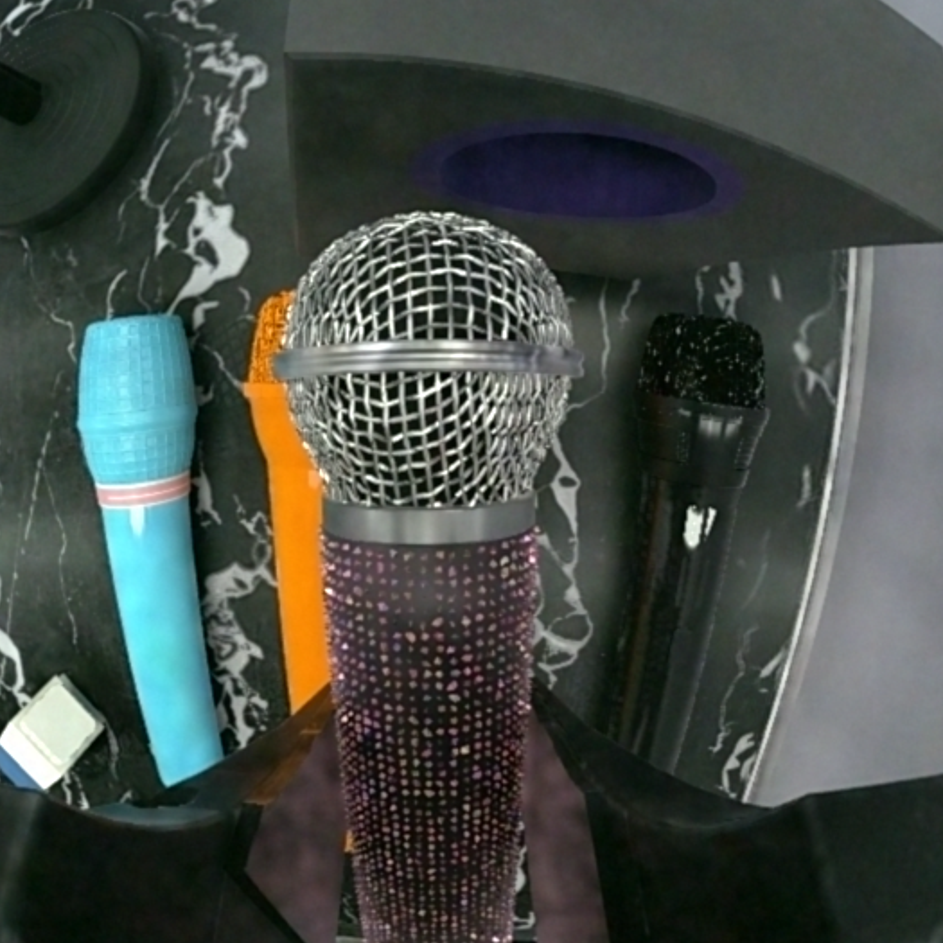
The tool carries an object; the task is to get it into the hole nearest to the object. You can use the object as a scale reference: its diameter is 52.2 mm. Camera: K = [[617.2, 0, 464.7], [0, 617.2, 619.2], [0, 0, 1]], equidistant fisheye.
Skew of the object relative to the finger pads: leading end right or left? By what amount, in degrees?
0 degrees

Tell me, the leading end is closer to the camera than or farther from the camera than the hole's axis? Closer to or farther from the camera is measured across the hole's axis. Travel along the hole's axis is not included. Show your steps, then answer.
Leading end at [428, 217], hole at [577, 182]
Gap along the axis ≈ 13.5 mm
Pushed straight in, it lands at [431, 147]
Its miss has a component of 29.7 px closer to the camera
Scale that way ≈ 1.7 px/mm
Offset = 29.7 / 1.7 = 17.5 mm
Final answer: closer

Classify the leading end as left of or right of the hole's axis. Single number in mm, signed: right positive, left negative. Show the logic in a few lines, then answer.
Leading end at [428, 217], hole at [577, 182]
Gap along the axis ≈ 13.5 mm
Pushed straight in, it lands at [431, 147]
Its miss has a component of 146.8 px left
Scale that way ≈ 5.53 px/mm
Offset = 146.8 / 5.53 = 26.5 mm
Final answer: -26.5

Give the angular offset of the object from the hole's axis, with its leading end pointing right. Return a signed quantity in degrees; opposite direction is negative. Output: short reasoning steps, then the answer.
Leading end at [428, 217]
50 mm back along its center line: [428, 500]
If it were straight, that would be at [421, 500]
The difference has a component of 6.9 px right
At about 5.64 px/mm, that's 6.9 / 5.64 = 1.2 mm
Its back end leans asin(1.2 / 50) = 1° that way, so its leading end points left
Final answer: -1
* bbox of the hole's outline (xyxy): [437, 132, 716, 217]
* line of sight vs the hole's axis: 72 degrees
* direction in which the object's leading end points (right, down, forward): [0.01, -0.93, -0.37]
